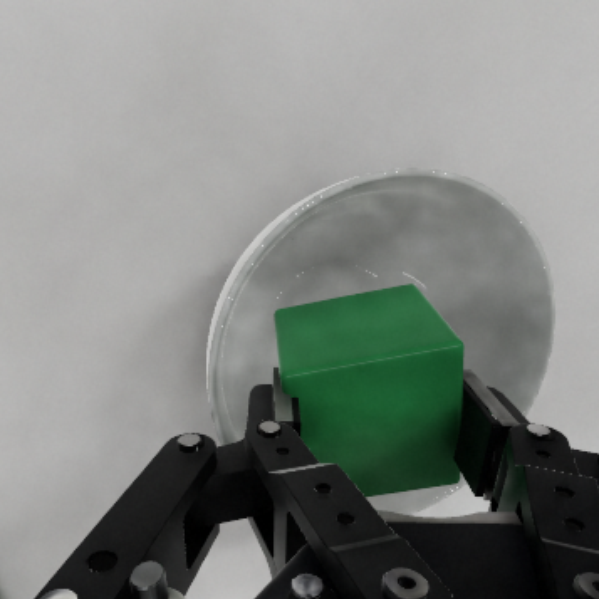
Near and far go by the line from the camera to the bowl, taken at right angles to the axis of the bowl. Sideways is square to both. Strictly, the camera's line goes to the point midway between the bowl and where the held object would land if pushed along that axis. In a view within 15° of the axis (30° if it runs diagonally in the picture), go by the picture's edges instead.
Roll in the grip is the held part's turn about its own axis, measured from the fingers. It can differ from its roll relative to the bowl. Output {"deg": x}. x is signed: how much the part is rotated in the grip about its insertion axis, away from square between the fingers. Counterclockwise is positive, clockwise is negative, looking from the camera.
{"deg": 11}
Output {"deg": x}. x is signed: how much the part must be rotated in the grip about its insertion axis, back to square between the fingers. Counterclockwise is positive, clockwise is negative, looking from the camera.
{"deg": -11}
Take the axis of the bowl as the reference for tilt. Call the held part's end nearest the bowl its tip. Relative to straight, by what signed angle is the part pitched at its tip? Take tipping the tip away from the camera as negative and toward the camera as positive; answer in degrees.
-7°
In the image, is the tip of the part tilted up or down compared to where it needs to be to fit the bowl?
up
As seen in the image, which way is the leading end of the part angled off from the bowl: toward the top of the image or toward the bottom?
top
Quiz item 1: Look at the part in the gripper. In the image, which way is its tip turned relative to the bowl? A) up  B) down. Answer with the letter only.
A
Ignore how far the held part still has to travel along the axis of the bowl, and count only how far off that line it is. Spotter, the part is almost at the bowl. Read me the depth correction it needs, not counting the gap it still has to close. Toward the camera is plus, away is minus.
-27.5 mm
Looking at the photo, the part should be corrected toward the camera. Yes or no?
No
